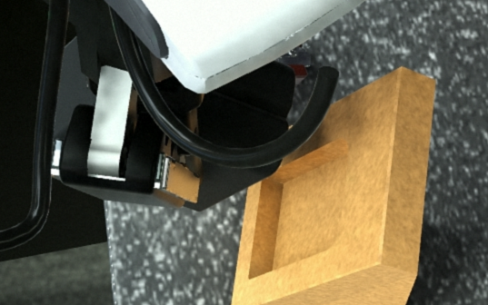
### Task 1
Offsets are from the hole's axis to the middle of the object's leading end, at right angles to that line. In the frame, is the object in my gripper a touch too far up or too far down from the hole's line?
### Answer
up

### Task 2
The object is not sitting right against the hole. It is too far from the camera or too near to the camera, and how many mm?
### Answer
Too near to the camera, by 2 mm.

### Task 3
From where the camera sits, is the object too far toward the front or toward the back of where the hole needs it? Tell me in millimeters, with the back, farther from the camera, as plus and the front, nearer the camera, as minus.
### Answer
-2 mm

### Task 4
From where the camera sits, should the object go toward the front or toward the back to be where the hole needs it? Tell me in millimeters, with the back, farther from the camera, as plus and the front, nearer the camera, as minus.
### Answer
+2 mm
